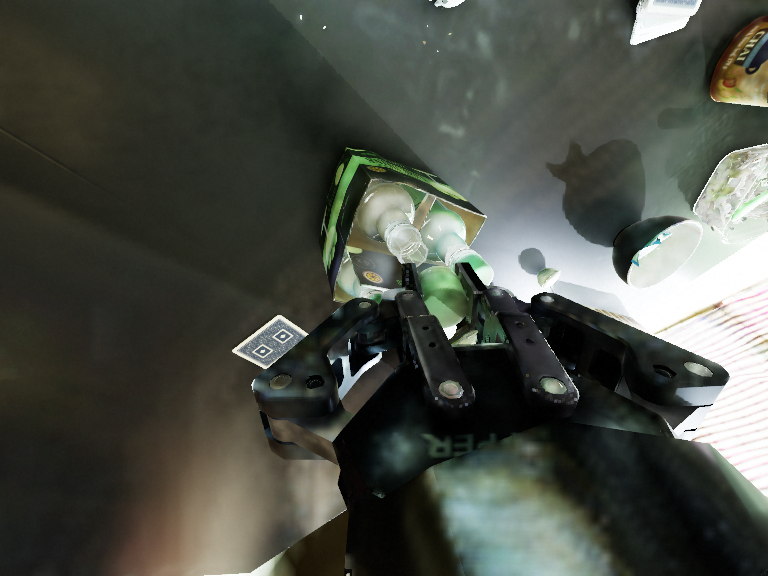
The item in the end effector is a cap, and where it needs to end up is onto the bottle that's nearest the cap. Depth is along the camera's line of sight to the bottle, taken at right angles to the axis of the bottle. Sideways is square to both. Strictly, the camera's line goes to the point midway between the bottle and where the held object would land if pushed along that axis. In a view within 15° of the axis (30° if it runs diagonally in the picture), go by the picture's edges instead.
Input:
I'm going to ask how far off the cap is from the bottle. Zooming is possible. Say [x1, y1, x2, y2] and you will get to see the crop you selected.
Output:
[360, 230, 480, 350]
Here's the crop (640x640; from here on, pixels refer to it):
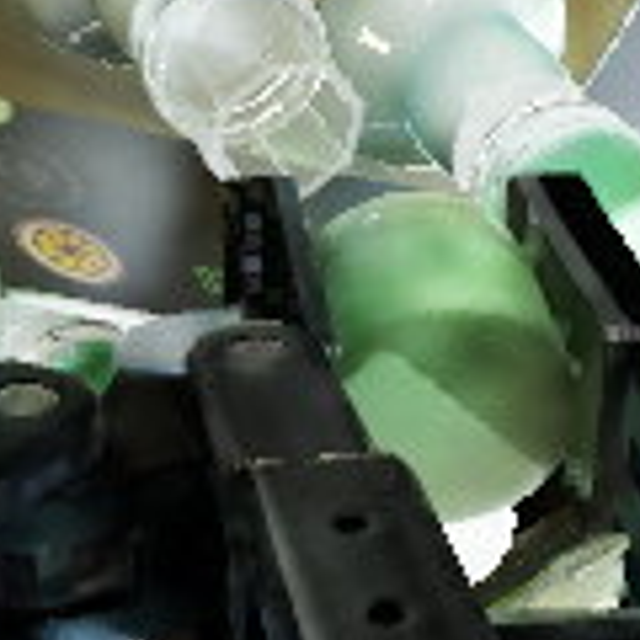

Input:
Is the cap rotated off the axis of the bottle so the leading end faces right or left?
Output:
right

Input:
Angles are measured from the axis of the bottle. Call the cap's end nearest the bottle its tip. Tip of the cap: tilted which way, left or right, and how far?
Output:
9° to the right

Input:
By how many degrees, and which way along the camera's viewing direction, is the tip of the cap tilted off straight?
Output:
13° away from the camera

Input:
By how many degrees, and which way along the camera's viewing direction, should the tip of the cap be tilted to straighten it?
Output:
13° toward the camera

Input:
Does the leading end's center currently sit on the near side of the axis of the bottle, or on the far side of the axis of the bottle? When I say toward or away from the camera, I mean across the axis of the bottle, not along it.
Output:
near side
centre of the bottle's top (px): [286, 135]
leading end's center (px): [406, 298]
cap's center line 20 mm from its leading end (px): [440, 407]
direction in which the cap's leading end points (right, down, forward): [-0.01, -0.52, 0.86]
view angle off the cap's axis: 32°
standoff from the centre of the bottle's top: 38 mm
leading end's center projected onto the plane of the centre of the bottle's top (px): [282, 117]
